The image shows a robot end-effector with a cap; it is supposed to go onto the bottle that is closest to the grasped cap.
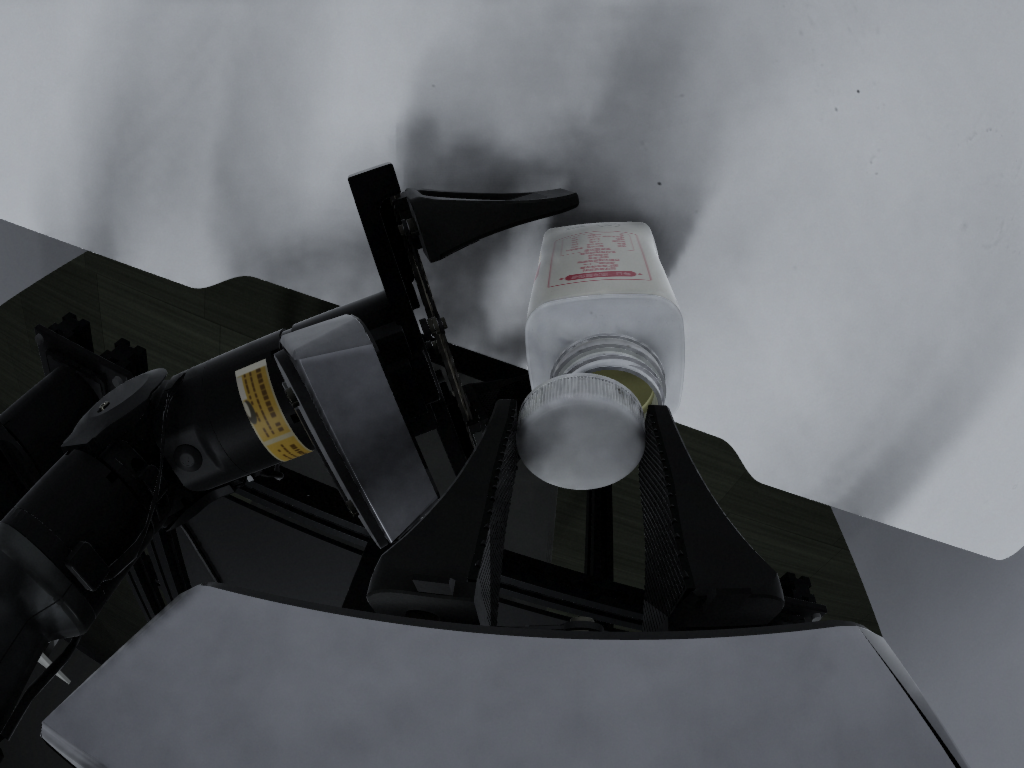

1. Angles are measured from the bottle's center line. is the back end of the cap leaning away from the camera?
yes
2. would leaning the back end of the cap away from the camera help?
no
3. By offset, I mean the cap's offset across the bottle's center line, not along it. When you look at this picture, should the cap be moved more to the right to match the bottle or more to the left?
right
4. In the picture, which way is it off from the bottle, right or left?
left
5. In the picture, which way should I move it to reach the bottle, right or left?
right
